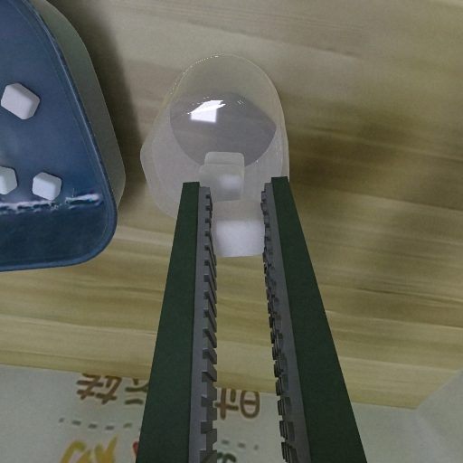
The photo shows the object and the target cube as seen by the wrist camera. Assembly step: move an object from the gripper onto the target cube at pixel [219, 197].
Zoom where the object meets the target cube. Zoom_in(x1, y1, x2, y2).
zoom_in(160, 140, 310, 290)
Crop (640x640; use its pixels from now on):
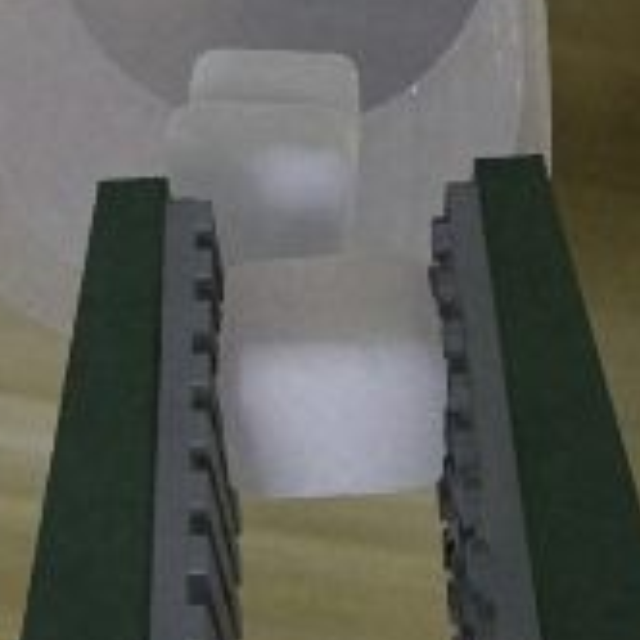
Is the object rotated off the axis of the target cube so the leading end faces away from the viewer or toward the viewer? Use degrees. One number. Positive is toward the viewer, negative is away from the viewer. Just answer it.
-1
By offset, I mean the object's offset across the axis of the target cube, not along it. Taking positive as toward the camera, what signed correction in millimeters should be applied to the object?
+1.4 mm
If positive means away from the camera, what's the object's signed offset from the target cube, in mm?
+1.4 mm
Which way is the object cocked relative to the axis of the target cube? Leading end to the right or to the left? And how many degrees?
left, 1 deg
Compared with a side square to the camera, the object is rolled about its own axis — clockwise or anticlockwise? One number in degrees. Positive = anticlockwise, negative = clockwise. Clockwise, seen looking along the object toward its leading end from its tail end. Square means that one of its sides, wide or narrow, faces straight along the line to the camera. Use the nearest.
2
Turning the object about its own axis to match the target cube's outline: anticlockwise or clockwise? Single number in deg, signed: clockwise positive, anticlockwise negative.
7
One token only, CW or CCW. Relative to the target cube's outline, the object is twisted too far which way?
CCW
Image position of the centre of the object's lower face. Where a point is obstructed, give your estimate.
(328, 315)
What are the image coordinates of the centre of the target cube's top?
(254, 245)
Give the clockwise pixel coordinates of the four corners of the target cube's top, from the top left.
(163, 157), (349, 166), (338, 326), (167, 318)
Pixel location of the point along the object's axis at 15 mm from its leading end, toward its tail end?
(333, 426)
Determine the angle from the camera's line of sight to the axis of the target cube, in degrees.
28 deg
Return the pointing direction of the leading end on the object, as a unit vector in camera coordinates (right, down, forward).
[-0.01, -0.56, 0.83]
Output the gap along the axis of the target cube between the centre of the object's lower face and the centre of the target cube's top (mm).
8.3 mm
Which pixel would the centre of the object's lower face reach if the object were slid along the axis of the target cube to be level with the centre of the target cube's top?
(328, 264)
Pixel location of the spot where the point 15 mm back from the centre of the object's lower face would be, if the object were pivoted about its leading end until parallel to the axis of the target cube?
(328, 429)
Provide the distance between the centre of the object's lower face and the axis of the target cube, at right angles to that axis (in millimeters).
6.4 mm
